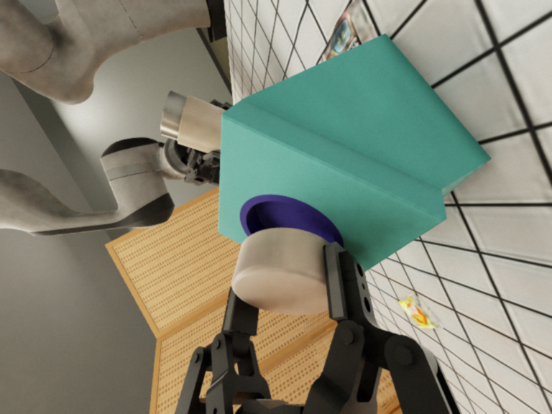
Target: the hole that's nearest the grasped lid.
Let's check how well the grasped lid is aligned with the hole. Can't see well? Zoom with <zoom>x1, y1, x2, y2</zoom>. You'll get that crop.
<zoom>200, 130, 390, 320</zoom>
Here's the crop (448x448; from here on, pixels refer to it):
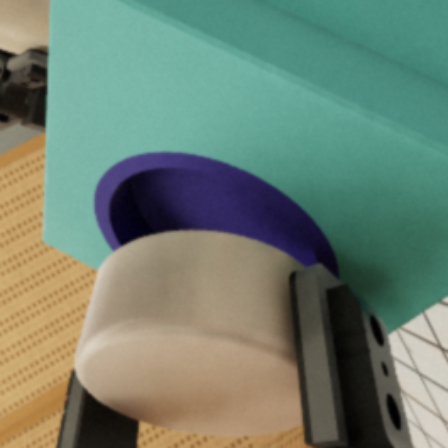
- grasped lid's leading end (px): (207, 300)
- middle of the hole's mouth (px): (206, 251)
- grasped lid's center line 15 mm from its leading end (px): (202, 350)
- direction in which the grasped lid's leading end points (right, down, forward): [0.12, -0.71, 0.69]
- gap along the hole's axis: 15 mm
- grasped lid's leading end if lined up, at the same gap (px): (188, 292)
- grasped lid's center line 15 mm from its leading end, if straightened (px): (187, 347)
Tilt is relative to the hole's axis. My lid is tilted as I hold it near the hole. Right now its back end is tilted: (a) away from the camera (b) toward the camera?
b
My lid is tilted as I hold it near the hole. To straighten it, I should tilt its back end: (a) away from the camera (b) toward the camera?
a
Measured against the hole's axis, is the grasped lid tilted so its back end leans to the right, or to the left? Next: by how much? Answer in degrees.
15 degrees right
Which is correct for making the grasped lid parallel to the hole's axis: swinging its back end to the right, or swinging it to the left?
left
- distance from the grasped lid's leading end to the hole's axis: 6 mm
